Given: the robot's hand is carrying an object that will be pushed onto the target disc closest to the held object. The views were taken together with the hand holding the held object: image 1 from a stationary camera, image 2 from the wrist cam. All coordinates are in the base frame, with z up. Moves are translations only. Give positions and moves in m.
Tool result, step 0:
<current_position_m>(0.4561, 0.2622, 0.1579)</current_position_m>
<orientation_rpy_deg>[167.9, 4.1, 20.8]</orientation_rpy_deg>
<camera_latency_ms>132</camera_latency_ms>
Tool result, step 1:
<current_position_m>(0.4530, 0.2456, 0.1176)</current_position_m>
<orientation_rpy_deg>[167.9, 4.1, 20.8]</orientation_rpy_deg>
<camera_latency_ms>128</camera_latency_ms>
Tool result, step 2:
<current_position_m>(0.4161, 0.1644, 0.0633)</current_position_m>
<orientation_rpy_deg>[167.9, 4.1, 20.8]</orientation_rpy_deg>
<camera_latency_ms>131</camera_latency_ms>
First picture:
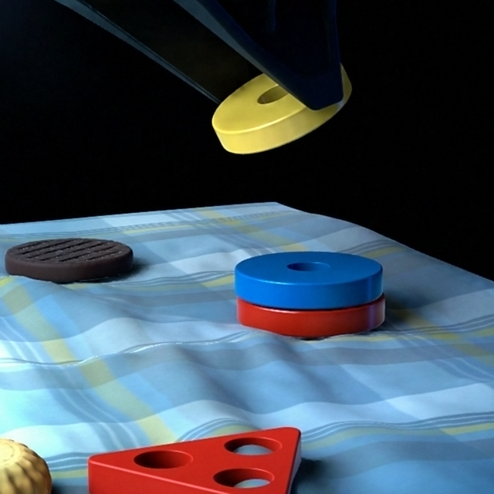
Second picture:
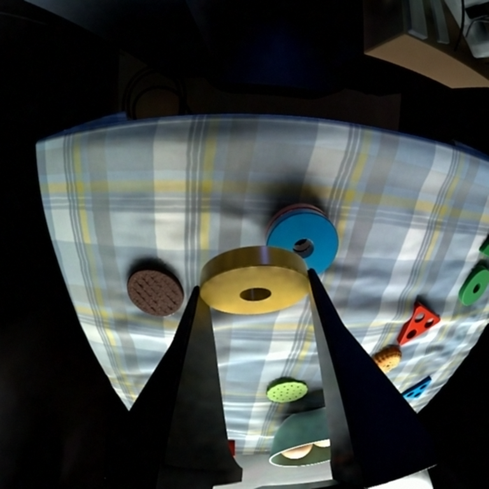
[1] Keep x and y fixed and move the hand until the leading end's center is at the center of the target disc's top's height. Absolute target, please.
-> (0.4161, 0.1644, 0.0216)
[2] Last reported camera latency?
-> 131 ms
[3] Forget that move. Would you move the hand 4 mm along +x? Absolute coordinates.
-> (0.4201, 0.1644, 0.0633)
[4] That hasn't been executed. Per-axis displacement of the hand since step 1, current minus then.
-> (-0.0369, -0.0812, -0.0543)
